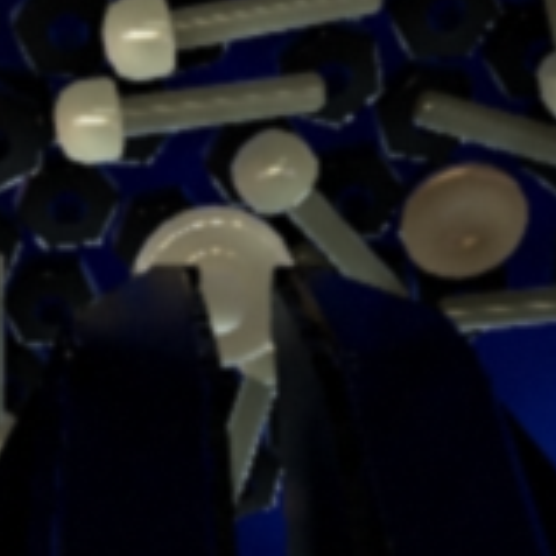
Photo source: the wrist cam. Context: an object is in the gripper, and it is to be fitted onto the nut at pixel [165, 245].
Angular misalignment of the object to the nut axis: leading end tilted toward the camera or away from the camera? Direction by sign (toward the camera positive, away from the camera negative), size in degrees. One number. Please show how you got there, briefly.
Leading end at (213, 284)
10 mm back along its center line: (224, 332)
If it were straight, that would be at (232, 360)
The difference has a component of 27.5 px toward the camera
At about 12.71 px/mm, that's 27.5 / 12.71 = 2.2 mm
Its back end leans asin(2.2 / 10) = 13° that way, so its leading end points away from the camera
Answer: -13
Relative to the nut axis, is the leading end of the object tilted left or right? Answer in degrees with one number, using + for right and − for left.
1
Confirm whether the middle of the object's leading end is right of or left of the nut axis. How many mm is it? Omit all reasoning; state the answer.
right, 2.9 mm
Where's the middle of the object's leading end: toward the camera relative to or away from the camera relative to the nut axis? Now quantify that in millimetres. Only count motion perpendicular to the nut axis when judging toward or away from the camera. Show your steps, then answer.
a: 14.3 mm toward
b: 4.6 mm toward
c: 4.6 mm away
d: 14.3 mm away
Leading end at (213, 284), nut at (165, 245)
Gap along the axis ≈ 15.1 mm
Pushed straight on, it lands at (189, 188)
Its miss has a component of 49.9 px toward the camera
Scale that way ≈ 10.95 px/mm
Offset = 49.9 / 10.95 = 4.6 mm
Answer: b
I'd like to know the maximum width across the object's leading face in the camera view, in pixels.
163 px
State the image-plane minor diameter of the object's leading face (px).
152 px
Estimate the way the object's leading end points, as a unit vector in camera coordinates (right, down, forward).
[0.02, -0.34, 0.94]
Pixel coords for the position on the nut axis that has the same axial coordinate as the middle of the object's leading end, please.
(186, 345)
